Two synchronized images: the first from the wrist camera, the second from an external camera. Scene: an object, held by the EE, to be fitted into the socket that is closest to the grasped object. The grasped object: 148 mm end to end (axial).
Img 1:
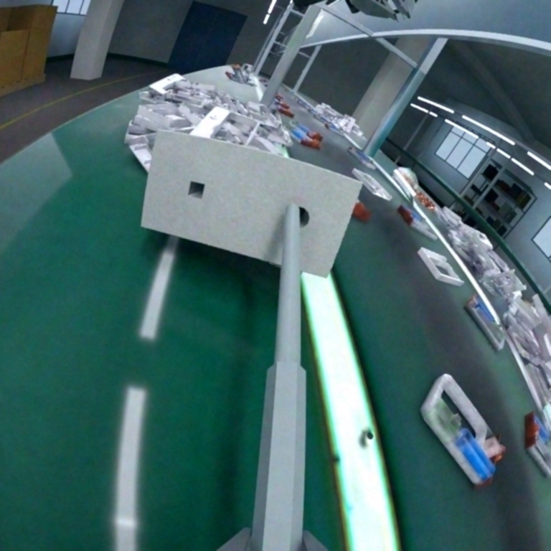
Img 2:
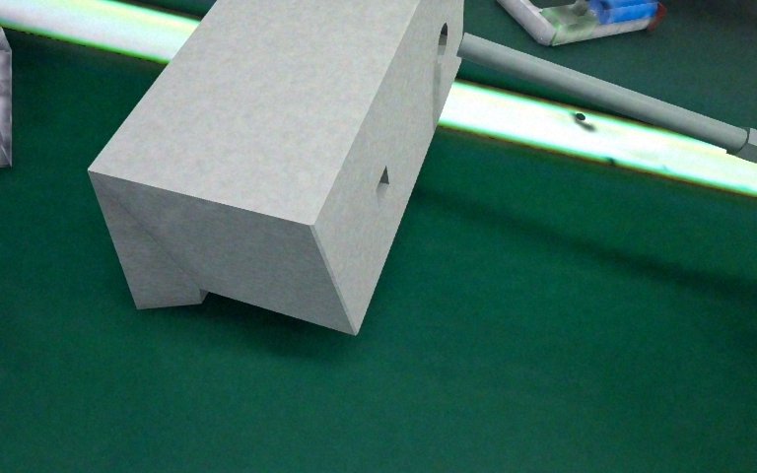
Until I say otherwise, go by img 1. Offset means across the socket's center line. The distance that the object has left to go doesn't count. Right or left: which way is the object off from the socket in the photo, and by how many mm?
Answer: Left, 3.3 mm
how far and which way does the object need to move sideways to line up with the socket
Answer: 3.3 mm right
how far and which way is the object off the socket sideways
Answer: 3.3 mm left
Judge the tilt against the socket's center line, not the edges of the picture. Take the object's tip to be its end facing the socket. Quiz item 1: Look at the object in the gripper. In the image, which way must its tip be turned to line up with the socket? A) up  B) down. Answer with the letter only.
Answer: B
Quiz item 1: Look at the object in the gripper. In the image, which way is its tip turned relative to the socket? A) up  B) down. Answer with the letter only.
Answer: A
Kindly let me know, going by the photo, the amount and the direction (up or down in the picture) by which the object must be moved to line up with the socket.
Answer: Down, 5.7 mm
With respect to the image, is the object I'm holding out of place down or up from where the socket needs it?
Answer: up
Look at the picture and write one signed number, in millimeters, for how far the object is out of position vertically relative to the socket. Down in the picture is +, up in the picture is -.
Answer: -5.7 mm
